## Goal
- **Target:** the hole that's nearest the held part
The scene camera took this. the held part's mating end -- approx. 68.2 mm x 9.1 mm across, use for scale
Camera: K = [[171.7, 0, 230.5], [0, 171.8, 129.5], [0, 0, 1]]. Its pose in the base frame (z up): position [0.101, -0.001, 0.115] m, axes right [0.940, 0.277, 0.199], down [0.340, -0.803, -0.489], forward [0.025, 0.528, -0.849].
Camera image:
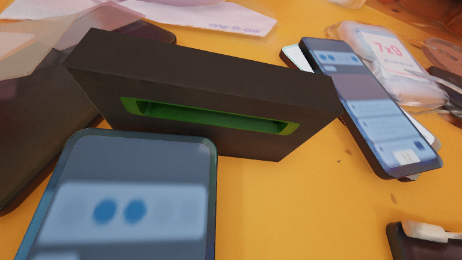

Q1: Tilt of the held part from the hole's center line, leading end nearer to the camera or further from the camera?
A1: Nearer
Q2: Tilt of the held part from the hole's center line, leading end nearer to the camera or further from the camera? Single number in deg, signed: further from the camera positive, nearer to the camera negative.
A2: -3
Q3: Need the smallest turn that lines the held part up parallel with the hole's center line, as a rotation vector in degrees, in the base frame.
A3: [-3, -1, -3]
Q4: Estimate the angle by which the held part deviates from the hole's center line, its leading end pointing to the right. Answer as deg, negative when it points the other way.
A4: -4
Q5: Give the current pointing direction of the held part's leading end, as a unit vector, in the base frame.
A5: [-0.30, 0.95, 0.06]
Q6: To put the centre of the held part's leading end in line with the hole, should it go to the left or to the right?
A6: Right
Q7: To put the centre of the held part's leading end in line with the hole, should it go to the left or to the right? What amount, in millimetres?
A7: Right, 28.0 mm
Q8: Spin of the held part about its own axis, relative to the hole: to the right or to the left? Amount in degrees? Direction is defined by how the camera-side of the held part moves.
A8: Right, 1°
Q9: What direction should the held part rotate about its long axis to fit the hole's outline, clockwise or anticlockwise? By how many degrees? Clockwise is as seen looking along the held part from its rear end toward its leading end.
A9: Anticlockwise, 1°
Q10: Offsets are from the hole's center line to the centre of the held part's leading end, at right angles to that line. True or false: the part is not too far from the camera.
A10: False
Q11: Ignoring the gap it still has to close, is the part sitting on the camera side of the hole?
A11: No
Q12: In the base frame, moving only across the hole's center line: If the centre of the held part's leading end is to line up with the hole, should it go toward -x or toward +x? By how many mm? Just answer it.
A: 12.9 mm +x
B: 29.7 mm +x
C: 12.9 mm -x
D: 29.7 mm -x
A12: B
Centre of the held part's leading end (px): (152, 134)
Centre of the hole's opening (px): (215, 118)
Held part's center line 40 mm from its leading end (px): (134, 221)
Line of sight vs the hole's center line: 56°
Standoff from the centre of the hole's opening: 4.4 mm
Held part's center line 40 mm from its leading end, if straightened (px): (126, 221)
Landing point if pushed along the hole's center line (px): (155, 127)
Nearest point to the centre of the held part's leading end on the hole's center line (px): (215, 126)
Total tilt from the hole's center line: 5°
